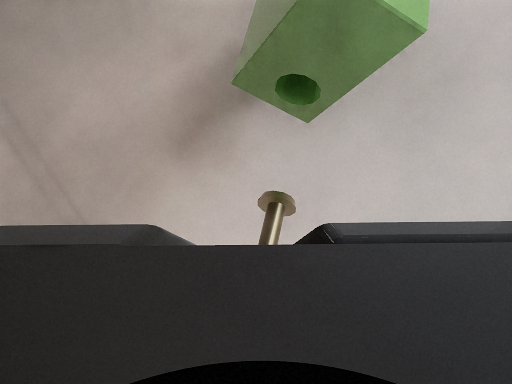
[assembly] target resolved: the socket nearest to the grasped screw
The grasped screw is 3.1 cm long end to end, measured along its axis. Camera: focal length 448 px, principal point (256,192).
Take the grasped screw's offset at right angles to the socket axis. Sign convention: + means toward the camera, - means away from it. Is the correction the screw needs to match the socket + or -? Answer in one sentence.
The correction is +.
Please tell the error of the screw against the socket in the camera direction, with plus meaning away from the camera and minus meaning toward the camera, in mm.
+5 mm
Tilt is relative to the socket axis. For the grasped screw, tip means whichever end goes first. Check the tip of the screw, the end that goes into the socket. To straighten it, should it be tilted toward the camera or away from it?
Toward the camera
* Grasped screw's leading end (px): (278,196)
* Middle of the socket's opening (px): (297,90)
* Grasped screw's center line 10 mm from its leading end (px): (271,230)
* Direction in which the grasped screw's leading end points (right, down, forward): [0.22, -0.84, 0.50]
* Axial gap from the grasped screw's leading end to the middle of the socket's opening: 31 mm
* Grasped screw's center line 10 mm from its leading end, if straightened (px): (271,231)
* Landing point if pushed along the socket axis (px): (299,101)
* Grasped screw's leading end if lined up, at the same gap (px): (275,187)
